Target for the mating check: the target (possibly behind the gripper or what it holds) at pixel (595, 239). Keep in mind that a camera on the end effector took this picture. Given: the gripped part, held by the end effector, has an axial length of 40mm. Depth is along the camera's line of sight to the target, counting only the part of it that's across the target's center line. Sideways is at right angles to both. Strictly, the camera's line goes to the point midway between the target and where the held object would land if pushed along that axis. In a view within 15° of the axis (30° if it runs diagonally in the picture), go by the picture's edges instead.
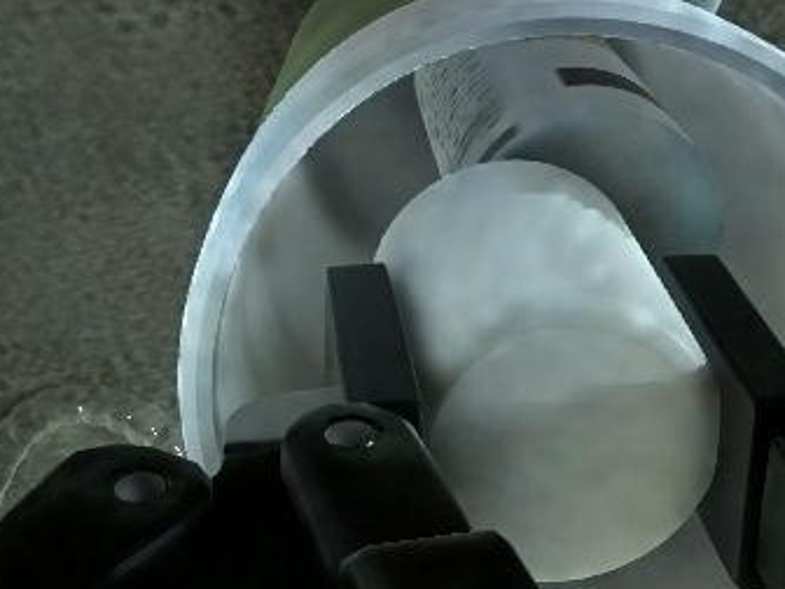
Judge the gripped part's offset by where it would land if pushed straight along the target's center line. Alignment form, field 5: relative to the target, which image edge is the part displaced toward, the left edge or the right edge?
Left edge
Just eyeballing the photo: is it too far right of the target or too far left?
It's too far left.
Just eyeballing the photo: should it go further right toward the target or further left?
It should go further right.
